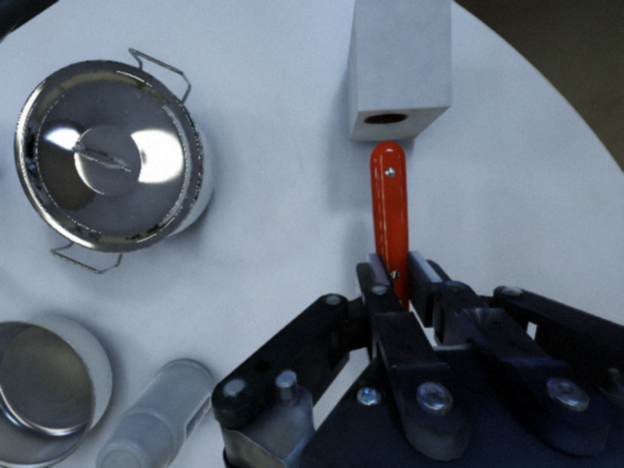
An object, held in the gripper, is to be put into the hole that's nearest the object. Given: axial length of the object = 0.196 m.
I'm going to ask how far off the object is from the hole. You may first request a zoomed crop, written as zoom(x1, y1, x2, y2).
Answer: zoom(320, 50, 500, 230)
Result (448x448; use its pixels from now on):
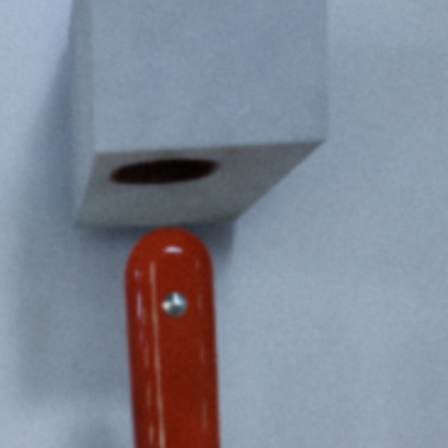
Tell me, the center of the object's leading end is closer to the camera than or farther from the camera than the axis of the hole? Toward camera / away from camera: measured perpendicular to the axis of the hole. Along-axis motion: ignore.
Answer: closer
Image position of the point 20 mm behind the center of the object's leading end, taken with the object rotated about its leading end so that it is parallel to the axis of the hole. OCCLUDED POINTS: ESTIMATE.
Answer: [167, 326]
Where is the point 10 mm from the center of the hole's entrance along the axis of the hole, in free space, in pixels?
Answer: [164, 221]
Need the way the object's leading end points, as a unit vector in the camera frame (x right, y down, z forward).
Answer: [-0.05, -1.00, -0.01]
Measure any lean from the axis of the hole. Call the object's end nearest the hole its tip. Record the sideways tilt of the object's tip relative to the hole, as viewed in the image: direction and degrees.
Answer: Left, 2°
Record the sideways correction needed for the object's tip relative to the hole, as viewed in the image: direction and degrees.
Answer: Right, 2°
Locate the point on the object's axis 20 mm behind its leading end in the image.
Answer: [169, 326]
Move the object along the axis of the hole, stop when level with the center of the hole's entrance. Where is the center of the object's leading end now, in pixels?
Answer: [163, 167]
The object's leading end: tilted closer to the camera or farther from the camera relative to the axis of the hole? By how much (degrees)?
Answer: 2° farther
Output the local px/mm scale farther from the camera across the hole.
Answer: 1.4
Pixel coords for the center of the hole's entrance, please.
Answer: [163, 172]
